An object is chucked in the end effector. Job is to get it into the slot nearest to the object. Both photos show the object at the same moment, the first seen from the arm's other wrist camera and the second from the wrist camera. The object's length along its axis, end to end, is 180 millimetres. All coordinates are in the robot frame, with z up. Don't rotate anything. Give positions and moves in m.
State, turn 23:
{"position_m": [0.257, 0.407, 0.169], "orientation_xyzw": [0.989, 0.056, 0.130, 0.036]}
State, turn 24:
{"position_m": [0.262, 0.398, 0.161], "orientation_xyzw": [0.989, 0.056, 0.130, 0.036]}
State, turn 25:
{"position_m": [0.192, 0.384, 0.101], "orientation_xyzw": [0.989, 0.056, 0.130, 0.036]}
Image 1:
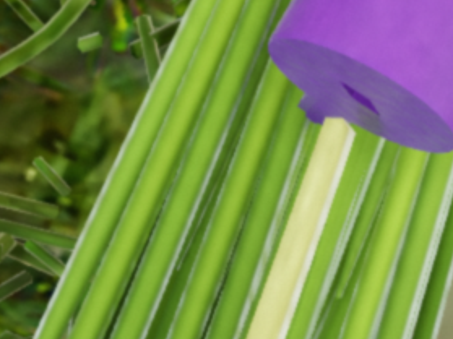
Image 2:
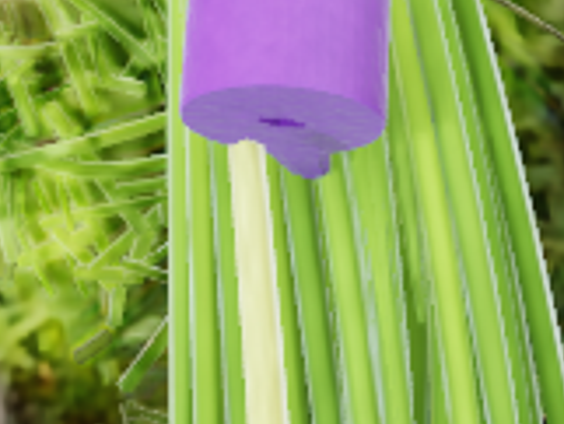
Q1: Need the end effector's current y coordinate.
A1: 0.384

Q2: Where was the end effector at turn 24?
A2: [0.262, 0.398, 0.161]

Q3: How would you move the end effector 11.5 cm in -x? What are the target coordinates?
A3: [0.077, 0.384, 0.101]
